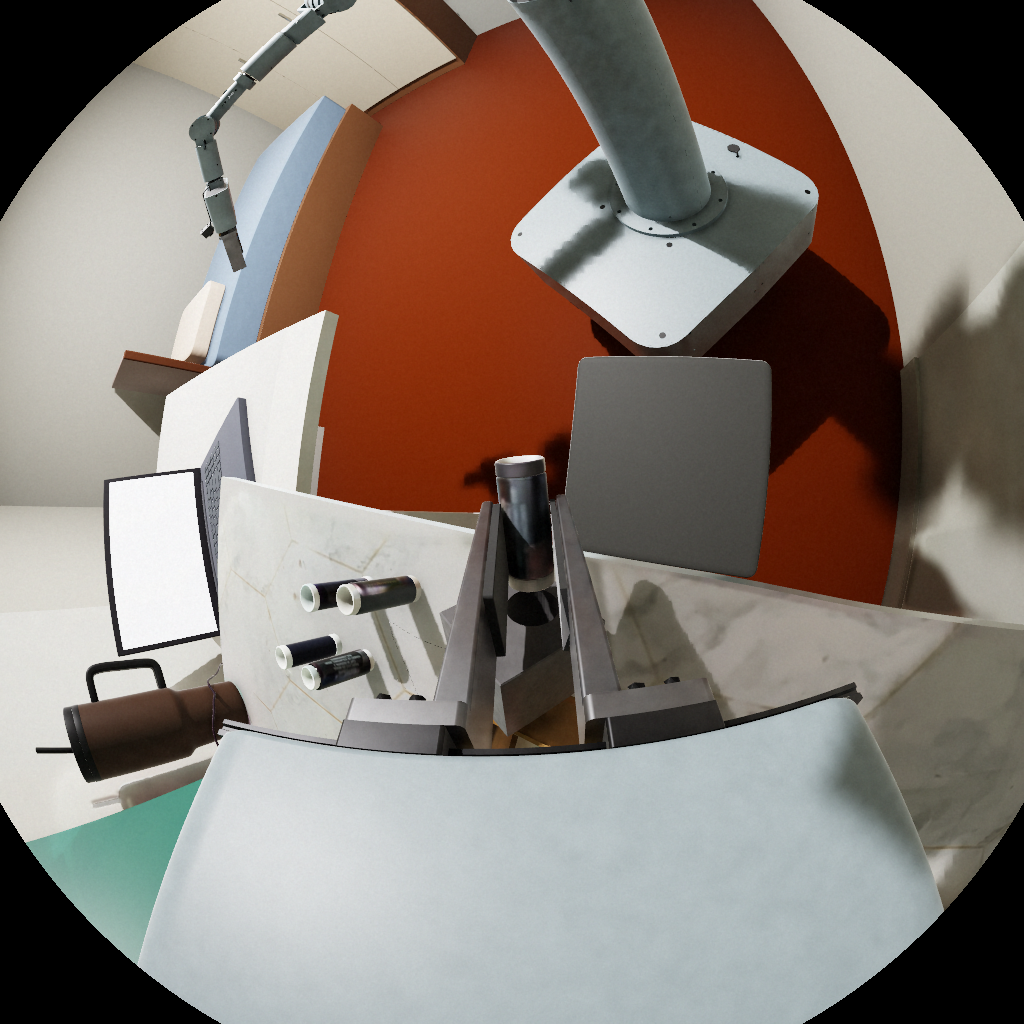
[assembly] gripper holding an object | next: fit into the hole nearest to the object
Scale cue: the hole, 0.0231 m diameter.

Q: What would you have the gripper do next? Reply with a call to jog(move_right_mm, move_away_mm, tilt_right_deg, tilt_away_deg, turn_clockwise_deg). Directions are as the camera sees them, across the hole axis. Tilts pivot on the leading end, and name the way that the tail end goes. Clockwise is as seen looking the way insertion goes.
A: jog(-0.1, -2.7, 3, -16, 0)
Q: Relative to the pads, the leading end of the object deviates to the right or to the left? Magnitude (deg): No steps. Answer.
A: 0 degrees
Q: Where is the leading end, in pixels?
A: x=531, y=582
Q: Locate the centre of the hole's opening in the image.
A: x=532, y=606
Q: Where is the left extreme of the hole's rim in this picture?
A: x=505, y=607
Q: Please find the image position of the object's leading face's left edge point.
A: x=508, y=584
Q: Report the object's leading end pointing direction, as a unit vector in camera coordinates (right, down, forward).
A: [0.11, 0.96, 0.27]
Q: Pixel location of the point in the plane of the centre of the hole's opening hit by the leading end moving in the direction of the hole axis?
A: x=532, y=602
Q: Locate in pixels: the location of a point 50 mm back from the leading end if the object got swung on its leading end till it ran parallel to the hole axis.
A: x=527, y=474
